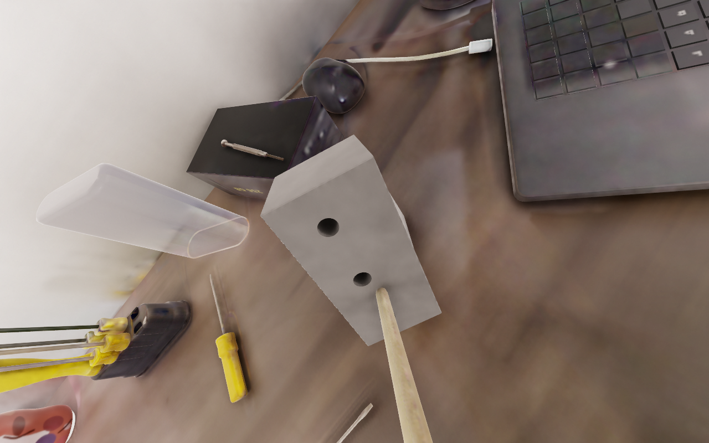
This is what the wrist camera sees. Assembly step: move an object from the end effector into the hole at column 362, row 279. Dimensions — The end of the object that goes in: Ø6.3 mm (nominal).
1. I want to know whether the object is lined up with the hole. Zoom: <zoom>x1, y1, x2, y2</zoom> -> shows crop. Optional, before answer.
<zoom>320, 250, 420, 350</zoom>
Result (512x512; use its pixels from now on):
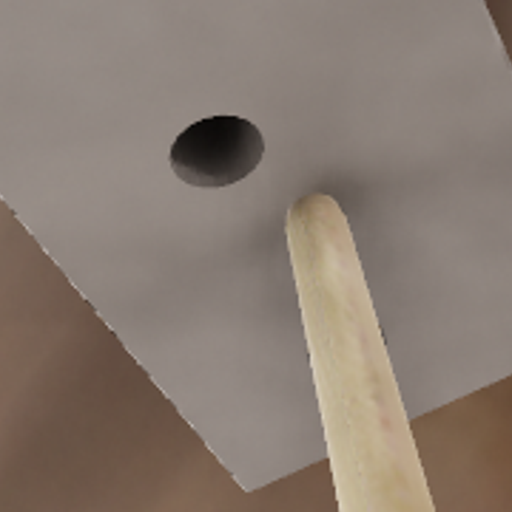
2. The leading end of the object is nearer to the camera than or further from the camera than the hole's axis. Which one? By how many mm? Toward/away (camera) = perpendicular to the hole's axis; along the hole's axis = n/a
further, 9 mm
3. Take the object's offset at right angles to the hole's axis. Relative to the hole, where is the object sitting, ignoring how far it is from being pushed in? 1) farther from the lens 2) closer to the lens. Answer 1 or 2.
1
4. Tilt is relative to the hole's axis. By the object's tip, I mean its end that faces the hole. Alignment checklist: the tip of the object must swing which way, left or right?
left
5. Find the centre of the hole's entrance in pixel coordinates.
[217, 152]
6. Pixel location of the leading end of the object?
[311, 205]
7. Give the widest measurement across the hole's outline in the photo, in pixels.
96 px
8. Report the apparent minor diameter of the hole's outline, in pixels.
70 px
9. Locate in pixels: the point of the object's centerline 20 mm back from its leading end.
[358, 399]
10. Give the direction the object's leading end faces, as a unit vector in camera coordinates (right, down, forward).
[-0.09, -0.50, 0.86]
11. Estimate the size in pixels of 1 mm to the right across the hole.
11.5
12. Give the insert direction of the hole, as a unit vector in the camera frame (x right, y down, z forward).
[-0.16, -0.49, 0.86]
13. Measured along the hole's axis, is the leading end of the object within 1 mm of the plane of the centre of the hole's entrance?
yes
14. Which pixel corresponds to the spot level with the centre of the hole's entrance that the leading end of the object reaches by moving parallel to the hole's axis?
[309, 201]
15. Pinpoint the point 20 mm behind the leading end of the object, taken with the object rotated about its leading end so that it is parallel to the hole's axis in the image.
[378, 396]
